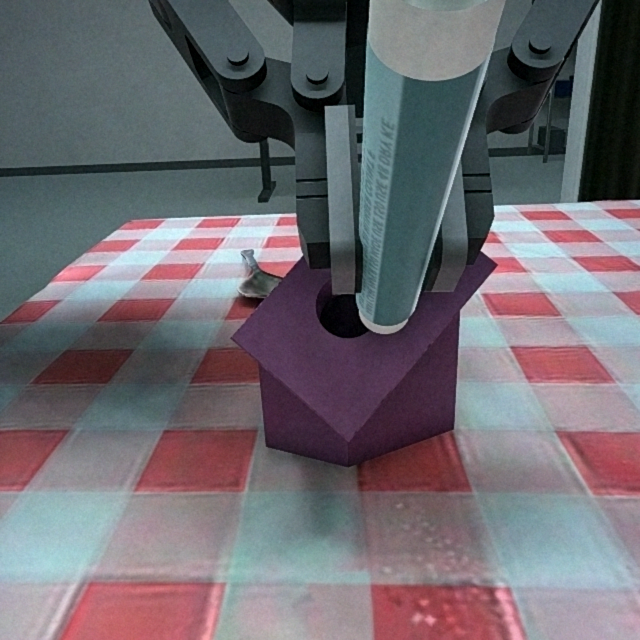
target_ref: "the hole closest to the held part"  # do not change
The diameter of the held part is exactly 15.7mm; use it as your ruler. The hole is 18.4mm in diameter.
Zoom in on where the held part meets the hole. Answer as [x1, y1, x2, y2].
[260, 190, 470, 400]
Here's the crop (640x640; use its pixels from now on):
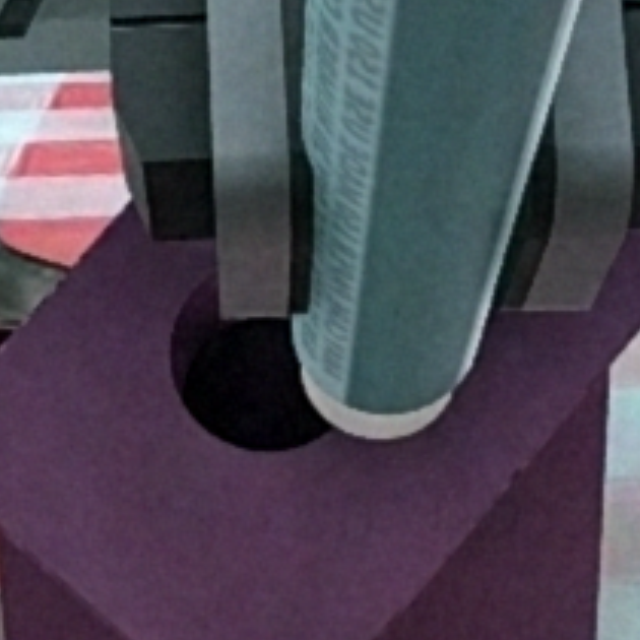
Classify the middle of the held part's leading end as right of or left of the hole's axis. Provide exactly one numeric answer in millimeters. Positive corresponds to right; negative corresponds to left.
9.9
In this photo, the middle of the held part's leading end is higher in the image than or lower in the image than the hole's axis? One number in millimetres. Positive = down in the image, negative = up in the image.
2.2
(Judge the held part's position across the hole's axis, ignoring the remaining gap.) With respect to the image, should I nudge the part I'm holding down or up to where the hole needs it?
up
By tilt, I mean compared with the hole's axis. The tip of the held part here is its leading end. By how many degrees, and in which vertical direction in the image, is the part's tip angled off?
13° down
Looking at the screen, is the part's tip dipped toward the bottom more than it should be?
Yes
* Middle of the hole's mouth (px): (267, 354)
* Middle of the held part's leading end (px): (378, 370)
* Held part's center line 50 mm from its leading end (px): (424, 91)
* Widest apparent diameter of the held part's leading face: 155 px
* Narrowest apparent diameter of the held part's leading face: 142 px
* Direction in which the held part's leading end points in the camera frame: [0.04, 0.35, 0.94]
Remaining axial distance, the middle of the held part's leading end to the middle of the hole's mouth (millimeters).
Hard to tell when looking along the axis: roughly 0 to 16 mm. A look from the side would help.
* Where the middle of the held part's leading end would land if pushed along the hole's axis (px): (374, 377)
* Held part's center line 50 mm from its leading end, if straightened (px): (433, 264)
